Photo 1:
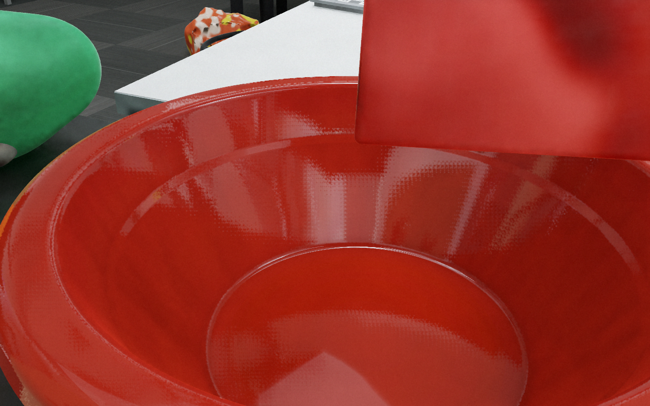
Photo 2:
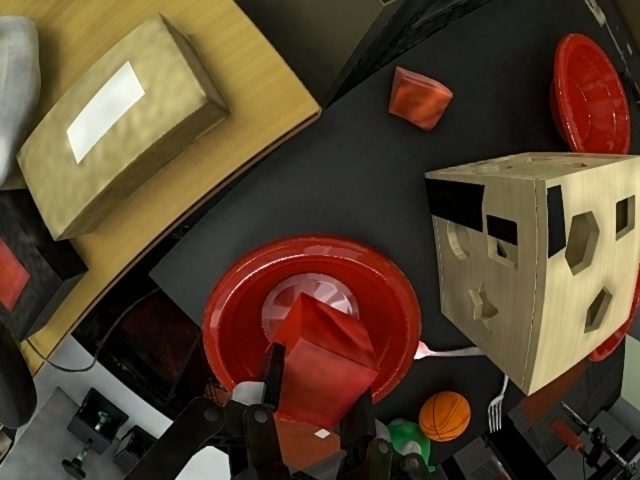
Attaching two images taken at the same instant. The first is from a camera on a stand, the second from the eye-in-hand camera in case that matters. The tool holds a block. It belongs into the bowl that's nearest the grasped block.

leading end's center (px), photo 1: [487, 98]
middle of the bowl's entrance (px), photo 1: [375, 182]
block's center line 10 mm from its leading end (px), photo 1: [495, 43]
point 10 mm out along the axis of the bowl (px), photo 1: [377, 145]
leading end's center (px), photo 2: [314, 337]
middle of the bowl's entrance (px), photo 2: [315, 349]
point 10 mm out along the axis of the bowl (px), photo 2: [317, 357]
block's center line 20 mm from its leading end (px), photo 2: [318, 355]
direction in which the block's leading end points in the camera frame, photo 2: [-0.12, -0.22, 0.97]
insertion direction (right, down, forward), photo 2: [-0.10, -0.22, 0.97]
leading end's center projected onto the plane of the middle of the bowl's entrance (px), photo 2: [310, 313]
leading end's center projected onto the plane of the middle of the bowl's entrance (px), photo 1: [462, 246]
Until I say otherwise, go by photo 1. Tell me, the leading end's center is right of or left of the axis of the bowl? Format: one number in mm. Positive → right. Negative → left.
21
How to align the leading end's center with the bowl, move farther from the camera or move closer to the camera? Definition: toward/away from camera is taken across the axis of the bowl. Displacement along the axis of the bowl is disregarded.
farther
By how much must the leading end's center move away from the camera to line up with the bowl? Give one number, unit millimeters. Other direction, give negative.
24
